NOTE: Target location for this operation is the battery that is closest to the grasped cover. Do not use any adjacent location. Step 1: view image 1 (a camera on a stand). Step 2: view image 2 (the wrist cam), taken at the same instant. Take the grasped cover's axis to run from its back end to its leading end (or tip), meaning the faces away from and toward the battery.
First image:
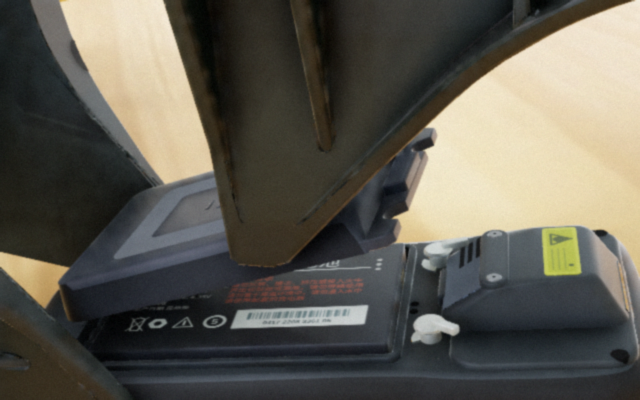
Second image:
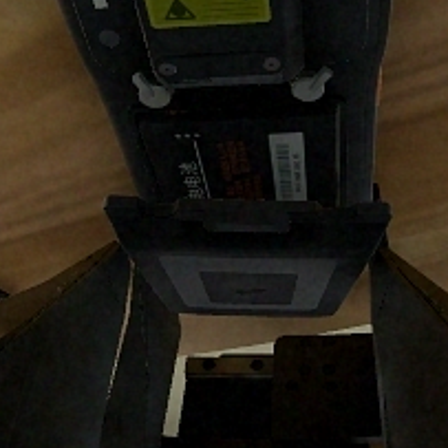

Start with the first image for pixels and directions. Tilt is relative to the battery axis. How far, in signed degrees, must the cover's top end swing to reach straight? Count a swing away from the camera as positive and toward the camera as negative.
-5°

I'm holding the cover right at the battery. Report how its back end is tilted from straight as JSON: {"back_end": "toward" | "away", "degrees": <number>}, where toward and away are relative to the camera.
{"back_end": "away", "degrees": 5}

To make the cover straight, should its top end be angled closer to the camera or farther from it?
It should be angled closer to the camera.

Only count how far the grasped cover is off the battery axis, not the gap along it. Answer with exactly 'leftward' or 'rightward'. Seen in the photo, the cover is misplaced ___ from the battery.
rightward

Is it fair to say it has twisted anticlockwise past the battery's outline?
No

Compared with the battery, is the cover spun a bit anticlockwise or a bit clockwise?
clockwise

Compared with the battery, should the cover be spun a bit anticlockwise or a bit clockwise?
anticlockwise

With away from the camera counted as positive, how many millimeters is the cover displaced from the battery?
-2 mm

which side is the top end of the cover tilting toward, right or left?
left

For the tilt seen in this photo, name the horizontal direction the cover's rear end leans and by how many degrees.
Left, 13°
